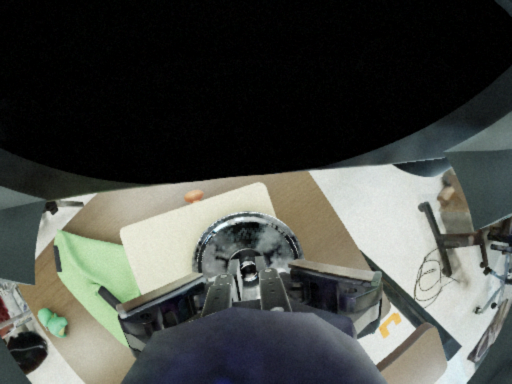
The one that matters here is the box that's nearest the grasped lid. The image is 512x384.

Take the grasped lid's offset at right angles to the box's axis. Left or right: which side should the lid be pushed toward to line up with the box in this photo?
left

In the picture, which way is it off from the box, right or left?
right

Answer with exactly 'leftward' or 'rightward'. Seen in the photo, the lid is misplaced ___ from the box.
rightward

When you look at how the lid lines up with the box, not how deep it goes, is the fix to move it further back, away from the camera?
Yes
